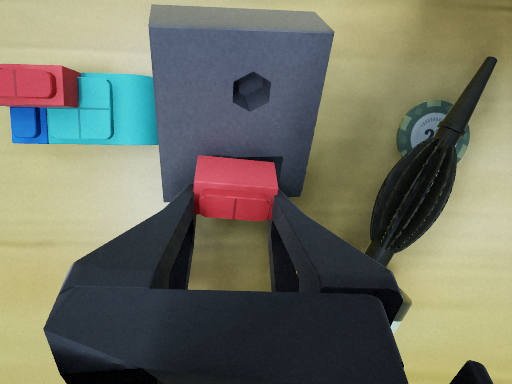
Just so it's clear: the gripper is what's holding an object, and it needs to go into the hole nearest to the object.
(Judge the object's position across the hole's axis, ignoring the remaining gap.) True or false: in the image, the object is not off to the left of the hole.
False
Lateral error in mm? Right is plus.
-4.5 mm
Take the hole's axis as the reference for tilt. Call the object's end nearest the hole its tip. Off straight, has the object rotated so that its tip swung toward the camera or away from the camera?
Away from the camera
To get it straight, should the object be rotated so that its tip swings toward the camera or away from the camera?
Toward the camera
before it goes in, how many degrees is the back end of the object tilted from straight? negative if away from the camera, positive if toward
+6.0°
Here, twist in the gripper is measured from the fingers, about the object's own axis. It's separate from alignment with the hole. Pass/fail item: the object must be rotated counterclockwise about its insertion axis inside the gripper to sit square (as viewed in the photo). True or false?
True
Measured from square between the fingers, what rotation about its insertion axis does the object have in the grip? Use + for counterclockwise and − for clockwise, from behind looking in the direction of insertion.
-2.7°
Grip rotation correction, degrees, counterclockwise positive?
+2.7°
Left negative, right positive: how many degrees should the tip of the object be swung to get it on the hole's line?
-6.2°
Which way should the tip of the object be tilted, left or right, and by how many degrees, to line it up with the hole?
Left, 6.2 degrees
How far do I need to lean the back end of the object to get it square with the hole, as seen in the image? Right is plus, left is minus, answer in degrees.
6.2°
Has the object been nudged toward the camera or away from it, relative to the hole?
Toward it
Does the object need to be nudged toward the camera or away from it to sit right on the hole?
Away from it
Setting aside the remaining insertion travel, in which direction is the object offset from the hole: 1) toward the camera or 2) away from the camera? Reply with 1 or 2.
1
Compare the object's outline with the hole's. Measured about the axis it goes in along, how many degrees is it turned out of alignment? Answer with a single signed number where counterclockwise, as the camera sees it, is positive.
-3.2 degrees
